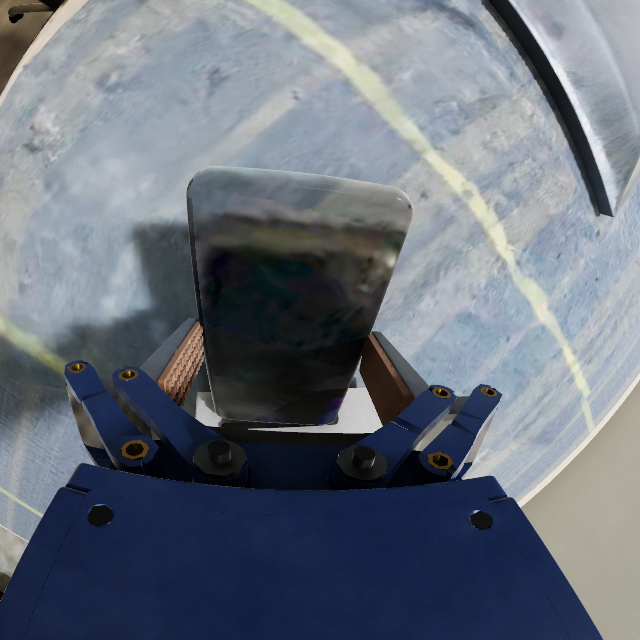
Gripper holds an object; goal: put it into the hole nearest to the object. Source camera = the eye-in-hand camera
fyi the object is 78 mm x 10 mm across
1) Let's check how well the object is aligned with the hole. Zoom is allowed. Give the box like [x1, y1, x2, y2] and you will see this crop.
[70, 70, 460, 460]
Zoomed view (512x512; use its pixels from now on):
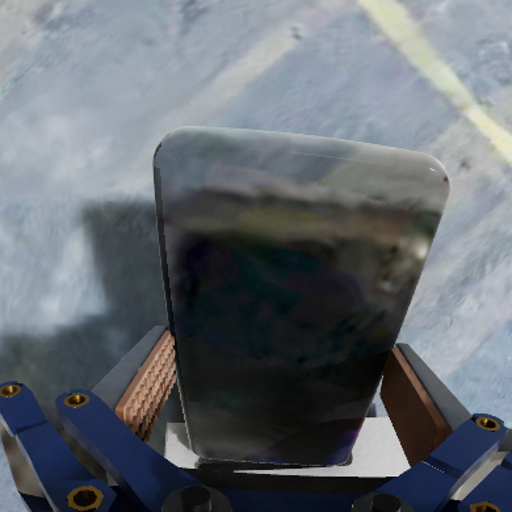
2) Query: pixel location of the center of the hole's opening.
[273, 457]
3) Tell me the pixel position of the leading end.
[269, 456]
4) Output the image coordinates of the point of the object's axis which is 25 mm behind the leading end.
[272, 431]
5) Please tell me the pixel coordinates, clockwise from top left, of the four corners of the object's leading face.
[201, 444], [337, 452], [338, 467], [199, 459]
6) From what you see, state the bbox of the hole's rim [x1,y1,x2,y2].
[193, 442, 354, 471]
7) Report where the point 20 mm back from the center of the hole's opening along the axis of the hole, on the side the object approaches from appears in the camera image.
[275, 440]
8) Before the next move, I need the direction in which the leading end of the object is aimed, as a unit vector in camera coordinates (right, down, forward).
[-0.15, 0.70, 0.70]
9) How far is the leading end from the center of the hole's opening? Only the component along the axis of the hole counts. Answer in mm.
1.4 mm
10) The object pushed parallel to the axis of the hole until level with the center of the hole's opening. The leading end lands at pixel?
[269, 458]
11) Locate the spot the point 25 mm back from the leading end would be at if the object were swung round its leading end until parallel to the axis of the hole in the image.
[271, 435]
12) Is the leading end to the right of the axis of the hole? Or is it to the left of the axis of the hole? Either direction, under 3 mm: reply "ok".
ok
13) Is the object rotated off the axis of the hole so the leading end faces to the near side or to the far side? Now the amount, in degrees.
4.2° to the near side
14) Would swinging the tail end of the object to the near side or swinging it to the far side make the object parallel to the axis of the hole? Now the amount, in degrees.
4.2° to the near side
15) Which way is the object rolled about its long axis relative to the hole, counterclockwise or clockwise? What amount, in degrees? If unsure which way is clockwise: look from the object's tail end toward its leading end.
5.8° clockwise
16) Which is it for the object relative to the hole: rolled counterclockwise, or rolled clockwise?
Clockwise
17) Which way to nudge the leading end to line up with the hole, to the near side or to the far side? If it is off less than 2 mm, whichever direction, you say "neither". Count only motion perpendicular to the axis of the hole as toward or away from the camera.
neither
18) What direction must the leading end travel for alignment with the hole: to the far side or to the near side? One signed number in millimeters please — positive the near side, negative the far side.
-0.5
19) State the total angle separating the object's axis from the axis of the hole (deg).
4.3
